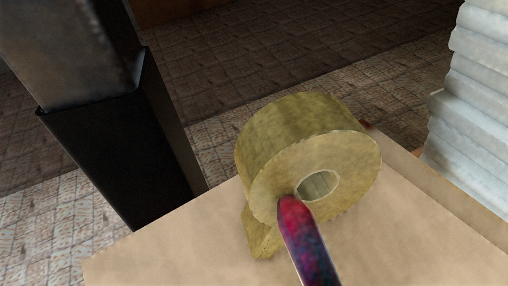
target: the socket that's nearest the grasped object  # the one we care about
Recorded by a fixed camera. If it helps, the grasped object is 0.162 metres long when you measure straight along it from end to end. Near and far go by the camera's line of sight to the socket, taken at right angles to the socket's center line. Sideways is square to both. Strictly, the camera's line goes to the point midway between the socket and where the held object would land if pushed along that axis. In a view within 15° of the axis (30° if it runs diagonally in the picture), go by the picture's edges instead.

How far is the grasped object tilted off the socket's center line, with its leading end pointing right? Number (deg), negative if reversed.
1

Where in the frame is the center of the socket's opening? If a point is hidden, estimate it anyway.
(317, 186)

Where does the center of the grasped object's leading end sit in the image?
(287, 201)

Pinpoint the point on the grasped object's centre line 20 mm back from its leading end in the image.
(302, 238)

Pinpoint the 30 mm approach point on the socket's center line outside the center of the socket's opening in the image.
(347, 242)

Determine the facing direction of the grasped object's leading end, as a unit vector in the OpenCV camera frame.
[-0.26, -0.65, 0.71]

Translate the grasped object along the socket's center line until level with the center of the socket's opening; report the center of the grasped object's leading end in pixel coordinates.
(286, 199)

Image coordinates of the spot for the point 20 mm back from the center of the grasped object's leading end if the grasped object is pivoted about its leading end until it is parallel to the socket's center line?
(303, 237)
